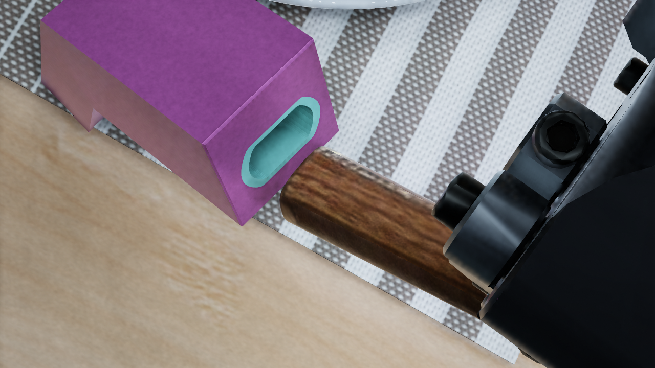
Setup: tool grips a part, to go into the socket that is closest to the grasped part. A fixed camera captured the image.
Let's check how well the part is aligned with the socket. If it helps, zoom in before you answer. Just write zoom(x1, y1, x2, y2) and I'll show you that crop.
zoom(120, 30, 440, 350)
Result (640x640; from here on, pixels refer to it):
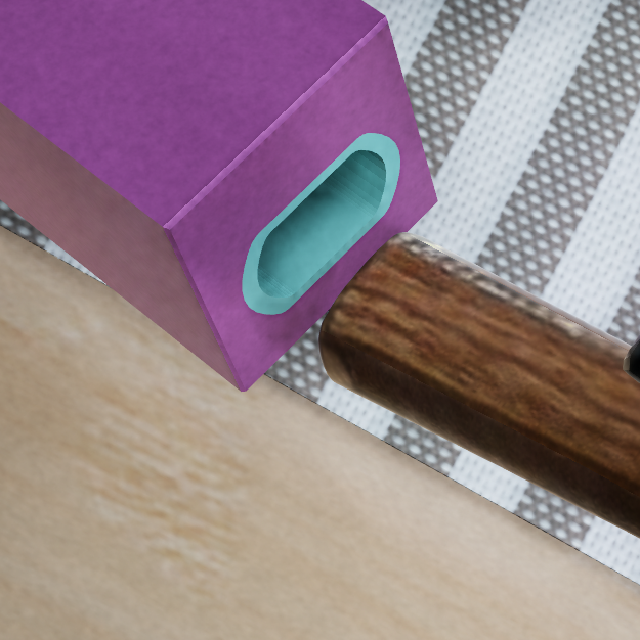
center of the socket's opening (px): (322, 224)
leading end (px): (361, 300)
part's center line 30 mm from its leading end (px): (573, 410)
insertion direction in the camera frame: [-0.72, -0.53, 0.45]
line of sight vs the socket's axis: 60°
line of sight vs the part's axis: 57°
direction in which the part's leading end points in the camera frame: [-0.76, -0.39, 0.52]
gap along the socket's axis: 8.9 mm
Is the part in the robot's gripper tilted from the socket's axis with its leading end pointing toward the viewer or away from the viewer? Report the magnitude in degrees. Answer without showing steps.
away, 5°
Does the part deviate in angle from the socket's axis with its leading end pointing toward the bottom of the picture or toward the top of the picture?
down
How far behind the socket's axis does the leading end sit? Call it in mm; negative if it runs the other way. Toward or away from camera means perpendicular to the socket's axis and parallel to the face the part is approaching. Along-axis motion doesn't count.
+1.7
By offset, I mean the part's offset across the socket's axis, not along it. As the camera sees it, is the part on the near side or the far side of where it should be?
the far side
